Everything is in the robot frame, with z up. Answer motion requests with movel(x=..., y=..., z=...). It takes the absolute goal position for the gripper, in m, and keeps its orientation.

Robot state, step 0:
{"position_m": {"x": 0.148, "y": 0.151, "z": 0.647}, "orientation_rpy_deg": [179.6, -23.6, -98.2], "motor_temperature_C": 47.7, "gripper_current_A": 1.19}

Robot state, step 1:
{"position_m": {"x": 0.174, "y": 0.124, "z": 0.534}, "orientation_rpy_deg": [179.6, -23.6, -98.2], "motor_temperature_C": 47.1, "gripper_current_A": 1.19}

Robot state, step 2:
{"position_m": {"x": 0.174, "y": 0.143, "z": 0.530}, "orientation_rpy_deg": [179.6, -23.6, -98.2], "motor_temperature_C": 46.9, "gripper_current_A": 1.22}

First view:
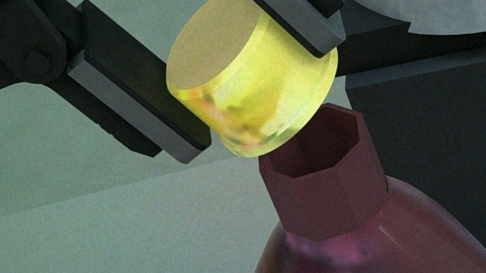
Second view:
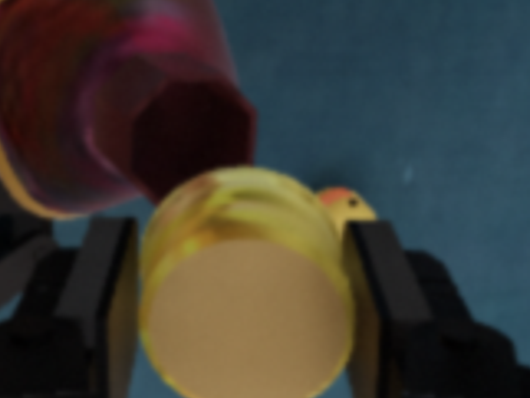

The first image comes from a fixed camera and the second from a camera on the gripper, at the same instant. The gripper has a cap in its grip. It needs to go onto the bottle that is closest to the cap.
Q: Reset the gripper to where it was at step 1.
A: movel(x=0.174, y=0.124, z=0.534)
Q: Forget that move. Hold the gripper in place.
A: movel(x=0.174, y=0.143, z=0.530)
